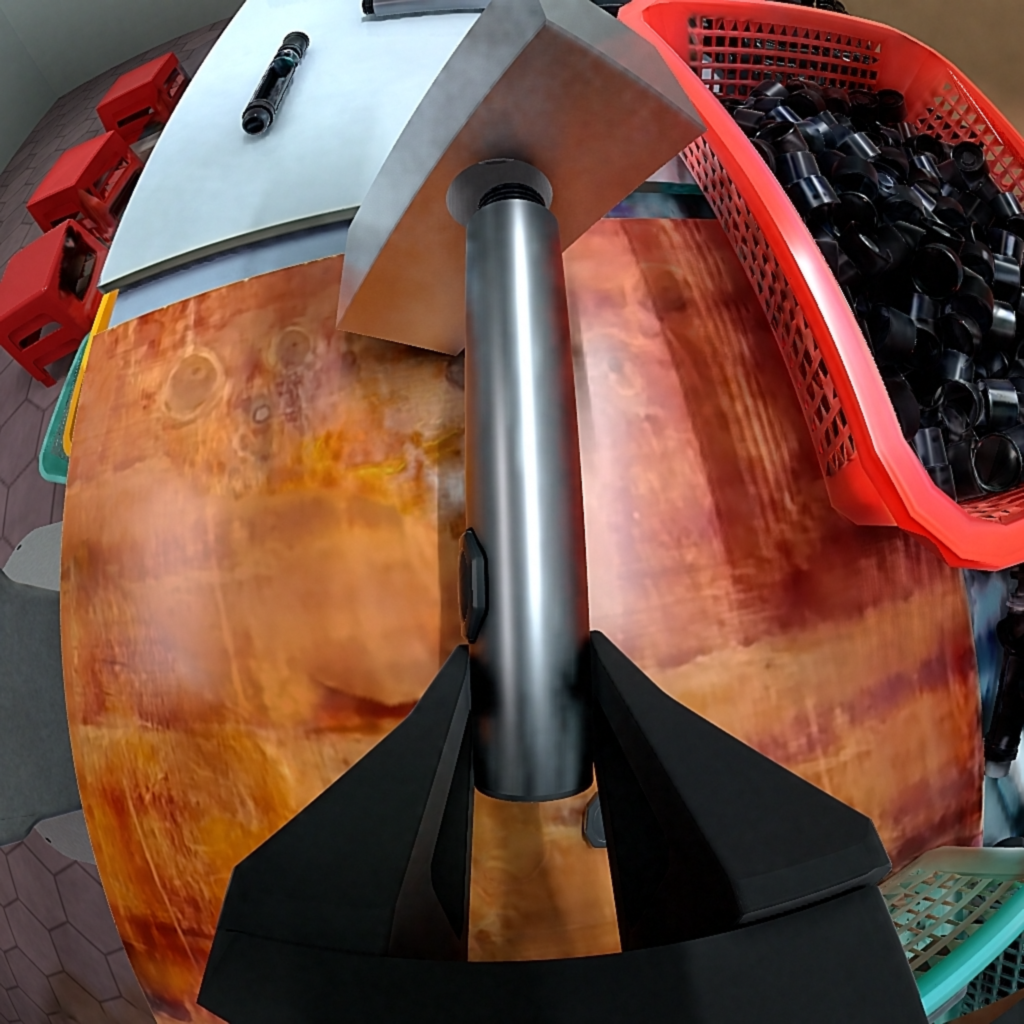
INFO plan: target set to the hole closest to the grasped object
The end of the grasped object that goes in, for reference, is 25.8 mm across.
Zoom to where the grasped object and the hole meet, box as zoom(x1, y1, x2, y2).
zoom(320, 150, 720, 550)
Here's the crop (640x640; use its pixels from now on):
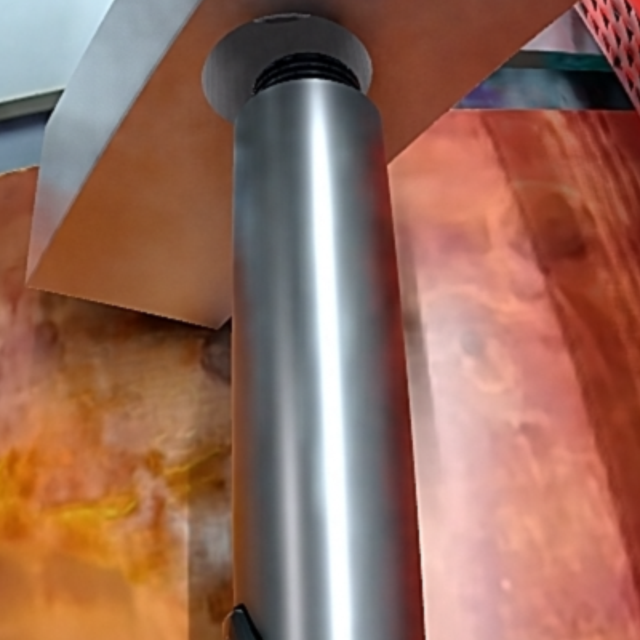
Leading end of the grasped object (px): [306, 85]
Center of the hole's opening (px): [287, 78]
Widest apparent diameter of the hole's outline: 170 px
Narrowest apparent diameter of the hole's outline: 121 px
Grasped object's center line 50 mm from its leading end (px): [316, 313]
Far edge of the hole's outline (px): [294, 135]
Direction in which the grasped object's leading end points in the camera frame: [-0.03, -0.98, 0.20]
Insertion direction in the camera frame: [-0.07, -0.97, 0.25]
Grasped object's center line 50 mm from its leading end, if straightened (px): [331, 304]
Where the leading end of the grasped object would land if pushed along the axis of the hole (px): [305, 77]
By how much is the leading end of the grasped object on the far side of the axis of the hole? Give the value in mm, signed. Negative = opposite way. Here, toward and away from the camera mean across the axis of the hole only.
0.3
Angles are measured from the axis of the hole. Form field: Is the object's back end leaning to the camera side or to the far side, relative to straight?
The back end leans 3° to the far side.
